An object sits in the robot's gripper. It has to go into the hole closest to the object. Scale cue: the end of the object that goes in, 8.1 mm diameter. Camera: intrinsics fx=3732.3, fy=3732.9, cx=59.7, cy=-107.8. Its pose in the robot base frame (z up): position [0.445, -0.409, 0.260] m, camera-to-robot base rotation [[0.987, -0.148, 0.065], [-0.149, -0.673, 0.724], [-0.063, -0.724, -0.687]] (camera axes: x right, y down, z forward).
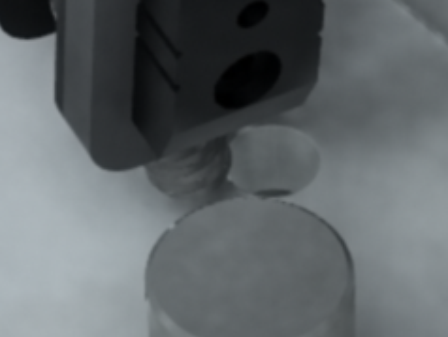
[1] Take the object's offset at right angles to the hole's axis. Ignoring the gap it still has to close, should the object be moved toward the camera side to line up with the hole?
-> No
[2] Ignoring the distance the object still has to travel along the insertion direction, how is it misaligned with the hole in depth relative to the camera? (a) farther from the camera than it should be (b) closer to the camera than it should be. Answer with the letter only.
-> b
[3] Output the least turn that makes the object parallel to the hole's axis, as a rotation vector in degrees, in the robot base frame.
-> [-5, 11, 0]
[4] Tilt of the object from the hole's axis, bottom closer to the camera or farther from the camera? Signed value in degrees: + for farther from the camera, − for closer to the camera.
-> 7
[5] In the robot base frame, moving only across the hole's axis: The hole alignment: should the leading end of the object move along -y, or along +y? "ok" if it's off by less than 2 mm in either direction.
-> ok
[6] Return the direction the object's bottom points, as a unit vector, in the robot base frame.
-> [0.20, 0.09, -0.98]
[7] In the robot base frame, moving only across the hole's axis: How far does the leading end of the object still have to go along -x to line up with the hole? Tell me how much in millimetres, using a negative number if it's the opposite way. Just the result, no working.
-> -7.9
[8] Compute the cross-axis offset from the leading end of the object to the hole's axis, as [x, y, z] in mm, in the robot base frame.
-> [7.9, 0.9, 0.0]
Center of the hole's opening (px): [271, 160]
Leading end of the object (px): [189, 163]
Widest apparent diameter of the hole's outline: 95 px
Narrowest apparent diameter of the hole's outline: 70 px
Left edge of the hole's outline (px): [224, 162]
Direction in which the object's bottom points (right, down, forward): [0.24, 0.62, 0.75]
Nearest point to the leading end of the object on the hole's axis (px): [271, 143]
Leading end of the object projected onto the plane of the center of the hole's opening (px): [190, 180]
